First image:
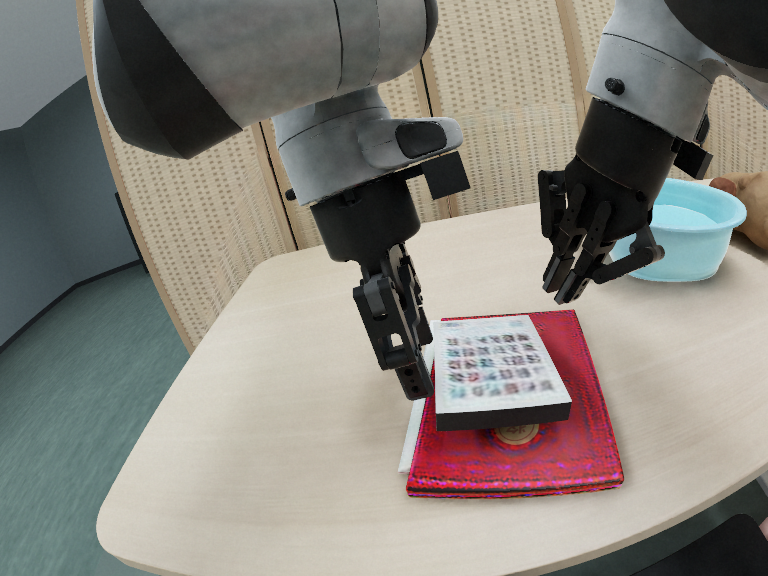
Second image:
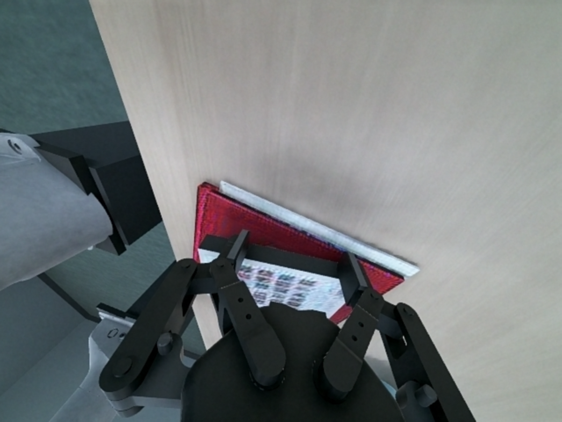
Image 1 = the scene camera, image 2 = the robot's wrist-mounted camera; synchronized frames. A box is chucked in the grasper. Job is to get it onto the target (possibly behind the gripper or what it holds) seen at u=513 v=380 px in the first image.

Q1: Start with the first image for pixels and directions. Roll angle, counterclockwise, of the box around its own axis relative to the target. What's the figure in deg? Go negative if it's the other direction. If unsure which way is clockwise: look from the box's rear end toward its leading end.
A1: 9
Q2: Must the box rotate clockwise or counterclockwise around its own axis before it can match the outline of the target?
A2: clockwise
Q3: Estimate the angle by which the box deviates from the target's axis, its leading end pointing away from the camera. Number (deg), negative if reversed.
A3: -9
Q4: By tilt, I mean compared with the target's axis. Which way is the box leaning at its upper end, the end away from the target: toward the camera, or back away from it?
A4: Back away from it
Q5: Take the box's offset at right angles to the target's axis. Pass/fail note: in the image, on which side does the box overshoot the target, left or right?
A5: Left
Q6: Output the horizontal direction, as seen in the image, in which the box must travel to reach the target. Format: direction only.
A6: right
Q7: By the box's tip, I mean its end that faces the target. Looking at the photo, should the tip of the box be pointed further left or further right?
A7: It should be pointed further right.
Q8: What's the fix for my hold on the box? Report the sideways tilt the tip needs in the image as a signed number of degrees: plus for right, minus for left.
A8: 4°
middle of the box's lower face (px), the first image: (492, 371)
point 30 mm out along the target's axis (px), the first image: (512, 354)
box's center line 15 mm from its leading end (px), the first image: (492, 356)
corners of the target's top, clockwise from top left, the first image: (440, 317), (574, 306), (625, 481), (404, 490)
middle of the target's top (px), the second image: (276, 274)
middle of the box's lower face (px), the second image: (275, 276)
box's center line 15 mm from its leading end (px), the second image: (273, 289)
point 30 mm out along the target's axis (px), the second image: (268, 297)
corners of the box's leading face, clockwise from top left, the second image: (205, 233), (361, 267), (325, 307), (213, 283)
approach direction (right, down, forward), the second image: [0.25, -0.54, 0.81]
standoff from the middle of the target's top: 15.0 mm
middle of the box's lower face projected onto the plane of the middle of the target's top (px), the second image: (279, 265)
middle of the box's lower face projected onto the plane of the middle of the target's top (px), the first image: (493, 384)
